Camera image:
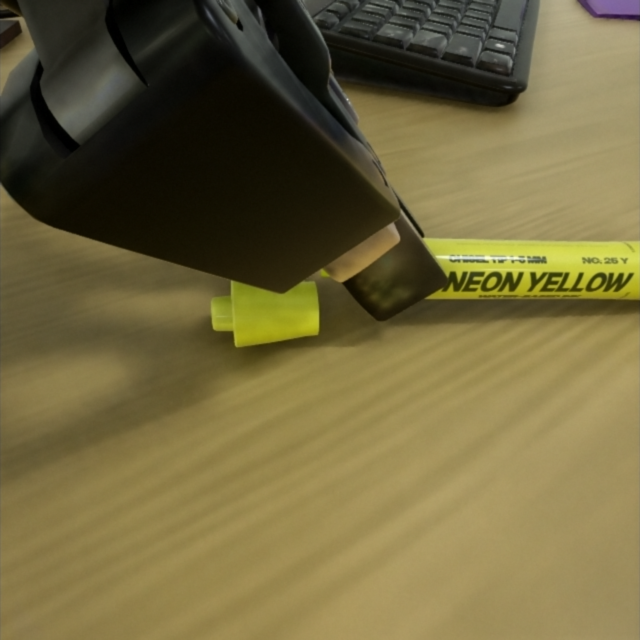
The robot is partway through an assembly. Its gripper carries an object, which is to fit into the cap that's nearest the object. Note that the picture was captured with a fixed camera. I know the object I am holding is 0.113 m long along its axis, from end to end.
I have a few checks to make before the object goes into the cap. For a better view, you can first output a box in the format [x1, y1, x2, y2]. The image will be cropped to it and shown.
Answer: [230, 170, 440, 380]
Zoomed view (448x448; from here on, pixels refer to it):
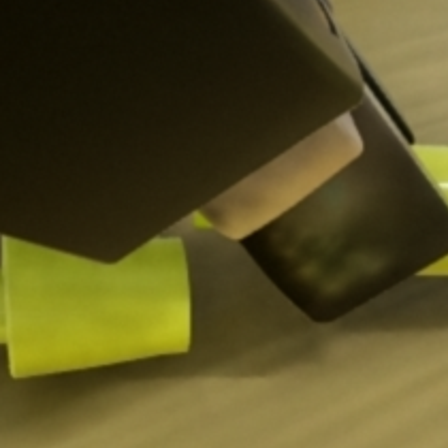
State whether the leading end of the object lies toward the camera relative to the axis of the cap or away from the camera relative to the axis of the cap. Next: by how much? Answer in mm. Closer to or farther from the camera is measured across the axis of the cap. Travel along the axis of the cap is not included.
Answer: Can't tell exactly from this view: probably between 8.0 mm toward and 2.0 mm away. A closer look or another angle would help.
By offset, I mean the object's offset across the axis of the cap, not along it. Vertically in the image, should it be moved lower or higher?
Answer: Lower
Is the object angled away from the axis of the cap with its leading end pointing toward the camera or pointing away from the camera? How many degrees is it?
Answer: Toward, 3°
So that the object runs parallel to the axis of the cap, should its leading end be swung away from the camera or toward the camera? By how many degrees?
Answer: Away, 3°
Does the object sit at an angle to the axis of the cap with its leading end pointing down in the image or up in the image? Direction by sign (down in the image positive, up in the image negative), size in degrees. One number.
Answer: -3
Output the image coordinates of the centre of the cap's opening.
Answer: (182, 294)
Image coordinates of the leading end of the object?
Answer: (193, 212)
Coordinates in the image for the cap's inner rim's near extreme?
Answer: (188, 296)
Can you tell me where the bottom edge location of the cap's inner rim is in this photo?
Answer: (185, 345)
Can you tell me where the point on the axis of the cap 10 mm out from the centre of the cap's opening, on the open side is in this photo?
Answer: (258, 290)
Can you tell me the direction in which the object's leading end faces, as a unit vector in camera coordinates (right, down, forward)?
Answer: [-0.98, 0.01, -0.18]
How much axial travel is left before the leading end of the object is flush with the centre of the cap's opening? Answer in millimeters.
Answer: 1.7 mm
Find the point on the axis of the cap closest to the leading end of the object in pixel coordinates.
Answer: (195, 294)
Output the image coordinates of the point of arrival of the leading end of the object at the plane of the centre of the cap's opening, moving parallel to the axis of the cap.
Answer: (180, 212)
